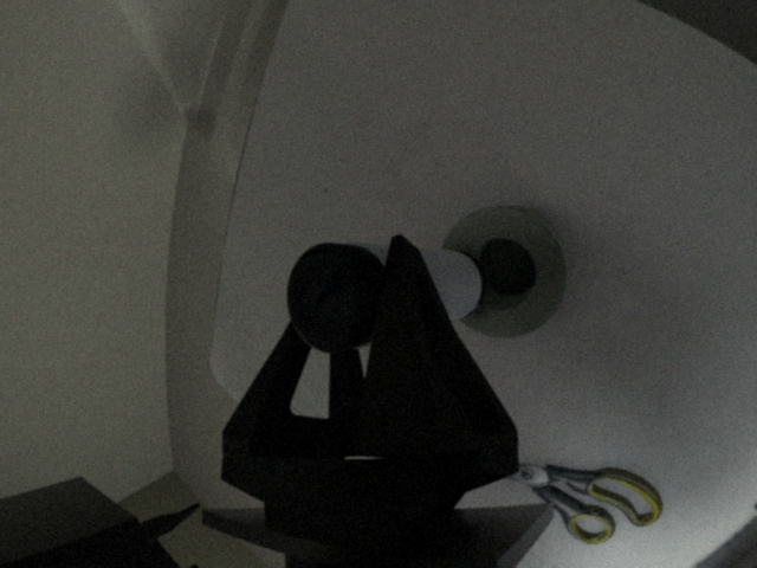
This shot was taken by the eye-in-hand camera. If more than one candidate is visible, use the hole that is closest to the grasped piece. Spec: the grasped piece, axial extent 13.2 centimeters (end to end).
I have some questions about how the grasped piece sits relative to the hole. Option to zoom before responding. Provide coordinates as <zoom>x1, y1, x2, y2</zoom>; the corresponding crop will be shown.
<zoom>300, 170, 640, 510</zoom>
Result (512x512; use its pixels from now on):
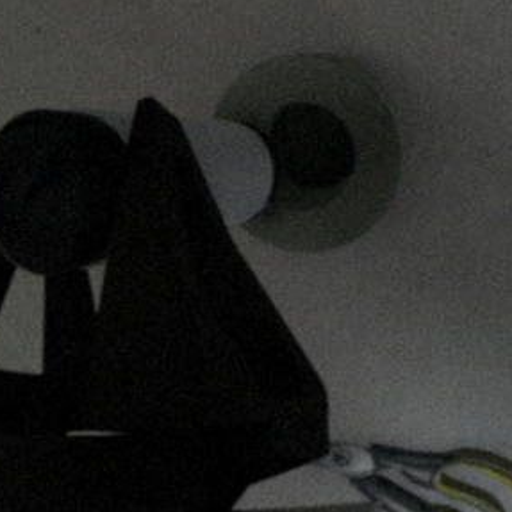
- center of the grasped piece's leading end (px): [232, 172]
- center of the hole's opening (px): [300, 157]
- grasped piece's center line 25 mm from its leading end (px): [209, 176]
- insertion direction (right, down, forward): [0.50, -0.22, 0.84]
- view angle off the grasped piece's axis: 20.3°
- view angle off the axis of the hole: 16.4°
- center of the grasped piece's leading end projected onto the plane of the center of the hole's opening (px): [235, 170]
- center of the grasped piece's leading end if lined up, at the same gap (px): [298, 159]
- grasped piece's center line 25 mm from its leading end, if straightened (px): [210, 187]
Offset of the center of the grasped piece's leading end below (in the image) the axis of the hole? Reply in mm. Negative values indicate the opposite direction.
9.1
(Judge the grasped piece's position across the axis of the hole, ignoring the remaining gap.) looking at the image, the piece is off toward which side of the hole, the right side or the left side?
the left side
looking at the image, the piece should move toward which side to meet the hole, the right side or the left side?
the right side
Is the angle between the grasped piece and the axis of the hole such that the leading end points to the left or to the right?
right
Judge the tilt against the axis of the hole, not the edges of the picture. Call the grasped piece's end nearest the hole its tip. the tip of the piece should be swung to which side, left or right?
left
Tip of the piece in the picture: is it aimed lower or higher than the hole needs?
lower
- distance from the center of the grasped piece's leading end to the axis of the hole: 29.1 mm
